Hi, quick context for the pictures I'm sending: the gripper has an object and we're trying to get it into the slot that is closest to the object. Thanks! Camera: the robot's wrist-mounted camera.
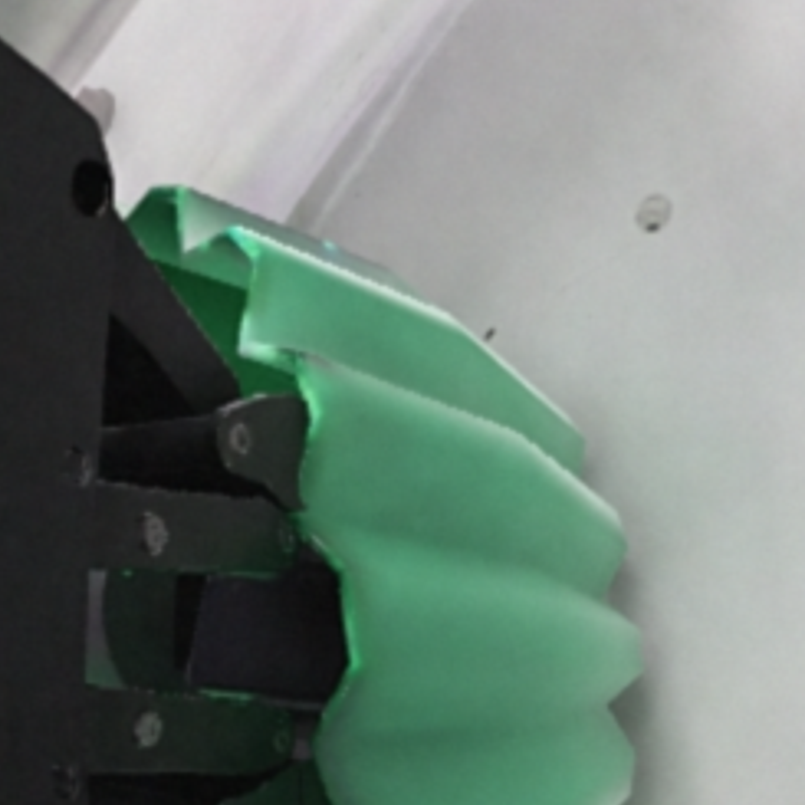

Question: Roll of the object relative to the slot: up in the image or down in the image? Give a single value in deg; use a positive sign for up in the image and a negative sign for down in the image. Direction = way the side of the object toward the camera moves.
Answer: +13
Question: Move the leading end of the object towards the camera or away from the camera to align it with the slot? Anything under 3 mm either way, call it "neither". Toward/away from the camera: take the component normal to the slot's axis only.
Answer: neither
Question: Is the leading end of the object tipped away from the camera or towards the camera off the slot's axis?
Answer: Towards
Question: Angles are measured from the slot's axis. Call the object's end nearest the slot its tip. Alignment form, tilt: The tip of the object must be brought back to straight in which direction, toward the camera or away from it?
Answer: The tip must be brought back 8° away from the camera.
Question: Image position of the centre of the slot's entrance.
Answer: (196, 607)
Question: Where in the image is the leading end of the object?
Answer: (205, 634)
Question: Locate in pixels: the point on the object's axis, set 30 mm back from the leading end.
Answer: (337, 641)
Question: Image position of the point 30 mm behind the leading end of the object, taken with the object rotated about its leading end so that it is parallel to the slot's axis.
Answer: (318, 641)
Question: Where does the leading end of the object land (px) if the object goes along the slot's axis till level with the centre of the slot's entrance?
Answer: (197, 633)
